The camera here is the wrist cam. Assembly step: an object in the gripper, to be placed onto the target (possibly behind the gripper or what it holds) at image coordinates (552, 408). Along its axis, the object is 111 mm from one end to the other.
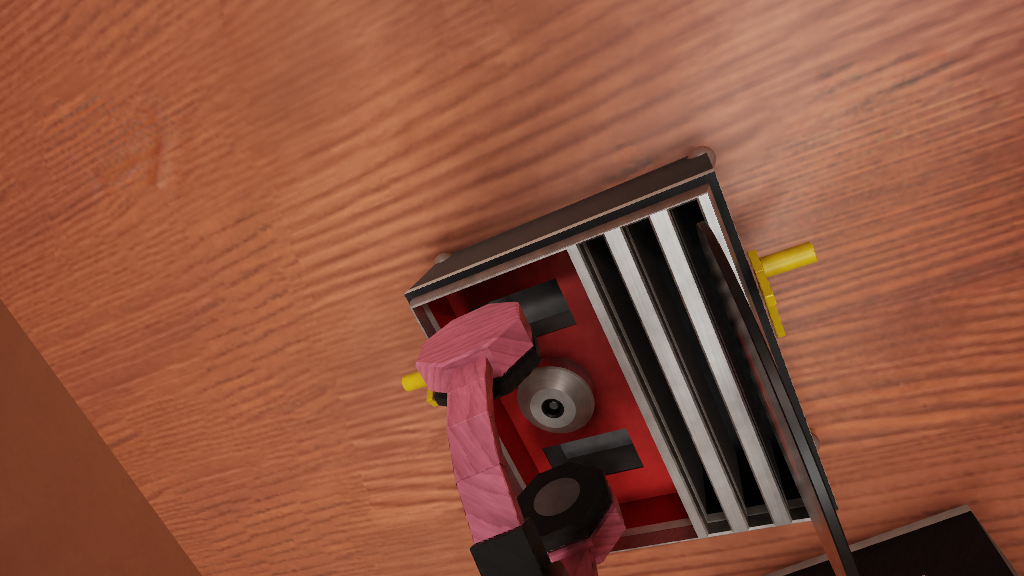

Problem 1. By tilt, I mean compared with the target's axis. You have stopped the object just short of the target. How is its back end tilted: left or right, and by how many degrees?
Right, 13°
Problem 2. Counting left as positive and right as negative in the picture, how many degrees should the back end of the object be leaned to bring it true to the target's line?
13°
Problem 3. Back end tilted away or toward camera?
toward
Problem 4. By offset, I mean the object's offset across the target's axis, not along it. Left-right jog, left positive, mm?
-12 mm
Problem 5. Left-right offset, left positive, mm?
12 mm
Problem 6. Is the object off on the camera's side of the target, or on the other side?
the camera's side
